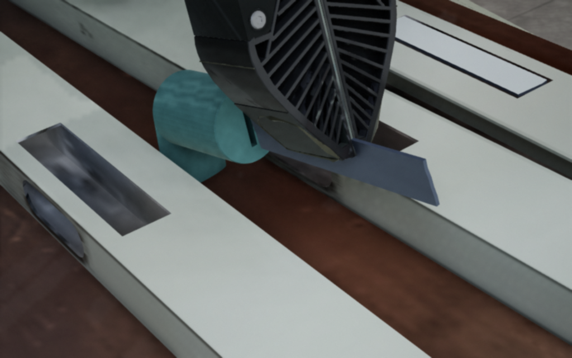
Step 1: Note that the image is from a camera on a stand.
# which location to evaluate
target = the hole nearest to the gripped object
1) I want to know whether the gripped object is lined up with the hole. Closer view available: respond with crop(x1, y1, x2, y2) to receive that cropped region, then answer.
crop(170, 70, 270, 170)
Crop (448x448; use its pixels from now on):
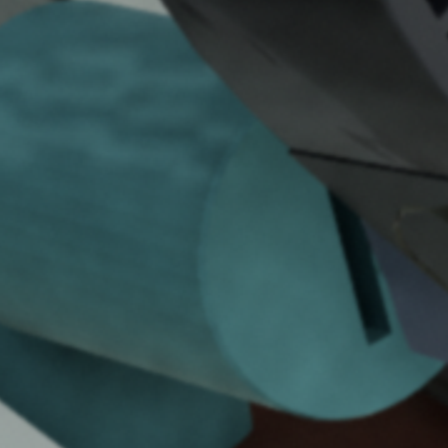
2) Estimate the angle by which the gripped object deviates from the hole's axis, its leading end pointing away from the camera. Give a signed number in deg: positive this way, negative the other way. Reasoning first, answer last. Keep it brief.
If it were straight, the gripped object would be seen about 37° from end-on
It's seen about 38° from end-on
Its tail end leans 38 - 37 = 1° farther from the camera, so its leading end points closer to the camera
=> -1
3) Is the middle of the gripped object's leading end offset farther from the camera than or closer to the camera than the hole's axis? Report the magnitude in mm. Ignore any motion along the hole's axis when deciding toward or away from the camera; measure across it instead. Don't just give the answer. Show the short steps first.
Leading end at (382, 259), hole at (354, 242)
Gap along the axis ≈ 13.7 mm
Pushed straight in, it lands at (266, 228)
Its miss has a component of 89.0 px closer to the camera
Scale that way ≈ 11.6 px/mm
Offset = 89.0 / 11.6 = 7.7 mm
=> 7.7 mm closer
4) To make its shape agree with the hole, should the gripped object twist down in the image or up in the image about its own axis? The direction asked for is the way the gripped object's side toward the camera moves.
up
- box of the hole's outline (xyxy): [316, 137, 392, 346]
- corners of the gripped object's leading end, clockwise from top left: (342, 174), (354, 166), (422, 342), (409, 350)
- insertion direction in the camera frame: [-0.61, -0.19, 0.77]
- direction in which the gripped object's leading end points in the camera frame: [-0.61, -0.22, 0.76]
